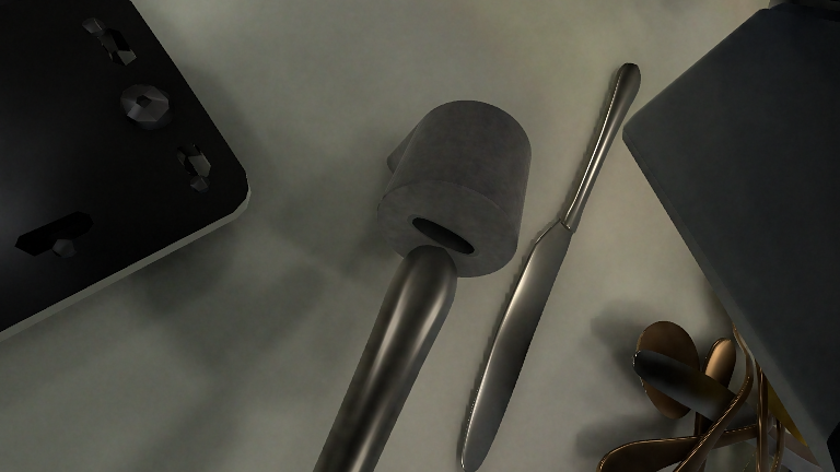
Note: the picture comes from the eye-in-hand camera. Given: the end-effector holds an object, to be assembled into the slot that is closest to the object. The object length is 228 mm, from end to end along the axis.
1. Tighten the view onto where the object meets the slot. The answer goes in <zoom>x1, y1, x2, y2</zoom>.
<zoom>250, 72, 650, 472</zoom>
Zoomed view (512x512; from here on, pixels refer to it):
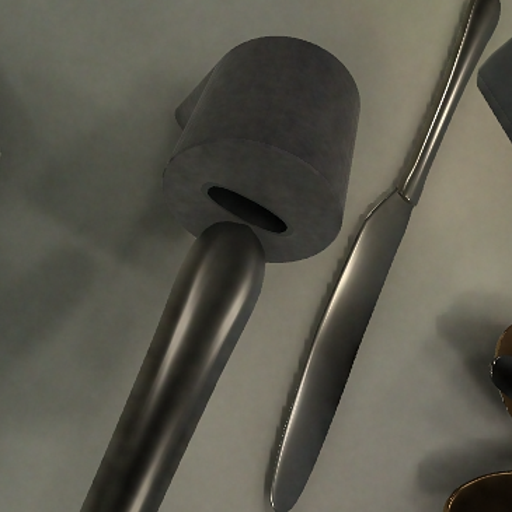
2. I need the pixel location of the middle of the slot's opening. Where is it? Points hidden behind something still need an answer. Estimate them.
[247, 210]
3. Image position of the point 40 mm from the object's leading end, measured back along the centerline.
[164, 412]
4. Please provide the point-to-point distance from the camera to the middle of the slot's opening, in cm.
10.0 cm
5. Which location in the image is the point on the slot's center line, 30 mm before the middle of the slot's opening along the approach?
[205, 339]
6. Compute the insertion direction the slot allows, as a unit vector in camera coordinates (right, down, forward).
[0.28, -0.75, 0.60]
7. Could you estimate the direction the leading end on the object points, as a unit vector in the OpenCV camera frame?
[0.35, -0.73, 0.59]
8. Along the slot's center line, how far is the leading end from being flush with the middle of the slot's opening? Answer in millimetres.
3.1 mm
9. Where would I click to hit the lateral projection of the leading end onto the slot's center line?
[244, 221]
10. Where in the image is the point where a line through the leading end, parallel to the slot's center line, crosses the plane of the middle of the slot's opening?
[246, 218]
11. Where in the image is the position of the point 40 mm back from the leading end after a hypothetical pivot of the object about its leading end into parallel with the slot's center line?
[182, 419]
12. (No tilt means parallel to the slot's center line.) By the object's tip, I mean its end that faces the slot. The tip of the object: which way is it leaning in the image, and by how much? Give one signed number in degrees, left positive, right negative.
-4°
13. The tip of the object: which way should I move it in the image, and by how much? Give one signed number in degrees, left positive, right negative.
4°
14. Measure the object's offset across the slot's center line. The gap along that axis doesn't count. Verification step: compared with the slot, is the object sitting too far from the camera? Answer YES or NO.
YES
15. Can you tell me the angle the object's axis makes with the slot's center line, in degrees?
4 degrees
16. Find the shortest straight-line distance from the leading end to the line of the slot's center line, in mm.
2.7 mm
